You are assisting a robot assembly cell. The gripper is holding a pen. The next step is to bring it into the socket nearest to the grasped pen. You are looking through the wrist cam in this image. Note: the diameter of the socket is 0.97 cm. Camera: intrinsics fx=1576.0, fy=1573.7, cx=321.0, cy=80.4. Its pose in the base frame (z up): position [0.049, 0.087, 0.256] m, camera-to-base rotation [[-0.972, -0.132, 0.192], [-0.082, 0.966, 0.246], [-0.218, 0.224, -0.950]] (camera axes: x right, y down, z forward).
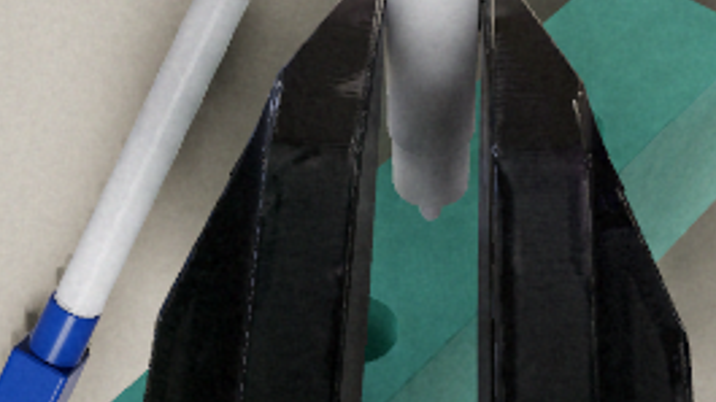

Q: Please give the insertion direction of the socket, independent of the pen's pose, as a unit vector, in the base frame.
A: [0.00, 0.85, -0.53]

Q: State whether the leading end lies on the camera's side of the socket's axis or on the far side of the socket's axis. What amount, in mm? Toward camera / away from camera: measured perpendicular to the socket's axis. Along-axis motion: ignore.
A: 0 mm

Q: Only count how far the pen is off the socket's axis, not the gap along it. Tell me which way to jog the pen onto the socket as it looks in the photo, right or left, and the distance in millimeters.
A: Left, 9 millimeters

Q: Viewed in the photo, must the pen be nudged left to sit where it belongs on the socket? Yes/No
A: Yes

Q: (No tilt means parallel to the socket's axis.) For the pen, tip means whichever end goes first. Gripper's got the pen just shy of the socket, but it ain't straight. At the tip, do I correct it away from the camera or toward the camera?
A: Away

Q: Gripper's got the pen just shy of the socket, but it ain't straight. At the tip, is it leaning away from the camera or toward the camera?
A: Toward

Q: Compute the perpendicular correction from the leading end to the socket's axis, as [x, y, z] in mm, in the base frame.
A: [8.4, 0.9, 1.5]

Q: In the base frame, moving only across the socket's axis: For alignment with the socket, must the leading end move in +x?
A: Yes

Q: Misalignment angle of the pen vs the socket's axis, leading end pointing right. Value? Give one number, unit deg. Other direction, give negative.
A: 0
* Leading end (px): (430, 216)
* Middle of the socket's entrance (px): (357, 329)
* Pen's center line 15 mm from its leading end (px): (431, 116)
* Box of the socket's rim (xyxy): [316, 295, 398, 363]
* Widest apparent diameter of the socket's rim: 83 px
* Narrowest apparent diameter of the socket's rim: 68 px
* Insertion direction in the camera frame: [0.05, 0.70, 0.71]
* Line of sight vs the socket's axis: 36°
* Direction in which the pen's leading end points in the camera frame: [0.04, 0.74, 0.67]
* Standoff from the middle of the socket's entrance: 21 mm
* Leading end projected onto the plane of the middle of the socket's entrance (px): (430, 328)
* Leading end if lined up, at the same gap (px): (351, 217)
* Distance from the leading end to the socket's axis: 9 mm
